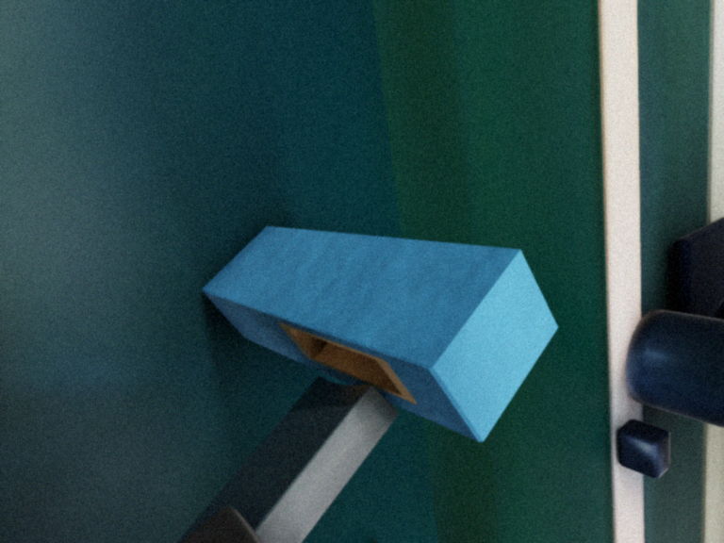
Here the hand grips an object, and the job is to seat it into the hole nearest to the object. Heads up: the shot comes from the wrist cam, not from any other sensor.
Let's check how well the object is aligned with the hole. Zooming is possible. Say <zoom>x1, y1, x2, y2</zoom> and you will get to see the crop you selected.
<zoom>170, 253, 460, 543</zoom>
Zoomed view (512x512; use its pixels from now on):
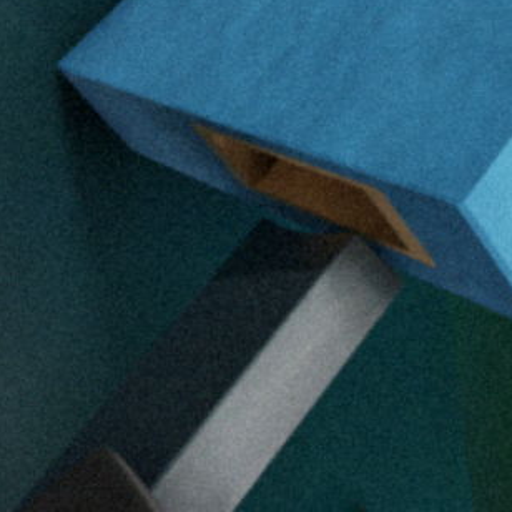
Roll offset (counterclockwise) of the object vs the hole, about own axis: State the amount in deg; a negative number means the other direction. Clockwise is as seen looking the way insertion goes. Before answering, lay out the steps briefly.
Across its leading end, its midline runs from (305, 222) to (351, 268)
Matched to the hole, that would run from (310, 224) to (346, 266)
So it's rolled about 18° counterclockwise
=> 18
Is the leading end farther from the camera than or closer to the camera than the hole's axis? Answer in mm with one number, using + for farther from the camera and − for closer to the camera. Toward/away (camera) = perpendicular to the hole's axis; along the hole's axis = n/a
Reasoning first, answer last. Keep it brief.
Leading end at (328, 245), hole at (300, 187)
Gap along the axis ≈ 1.1 mm
Pushed straight in, it lands at (333, 239)
Its miss has a component of 18.7 px farther from the camera
Scale that way ≈ 1.79 px/mm
Offset = 18.7 / 1.79 = 10.4 mm
=> 10.4
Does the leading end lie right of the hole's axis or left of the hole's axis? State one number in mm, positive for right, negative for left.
8.0
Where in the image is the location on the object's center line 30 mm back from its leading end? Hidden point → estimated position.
(186, 421)
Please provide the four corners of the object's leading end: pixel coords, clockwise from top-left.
(263, 215), (357, 230), (408, 283), (306, 257)
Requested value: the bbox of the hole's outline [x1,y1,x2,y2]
[207, 132, 411, 252]
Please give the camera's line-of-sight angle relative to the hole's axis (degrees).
75 degrees
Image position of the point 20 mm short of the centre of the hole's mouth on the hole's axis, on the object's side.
(201, 306)
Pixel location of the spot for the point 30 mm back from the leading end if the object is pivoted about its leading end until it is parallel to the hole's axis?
(187, 422)
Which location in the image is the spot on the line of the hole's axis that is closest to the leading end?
(295, 193)
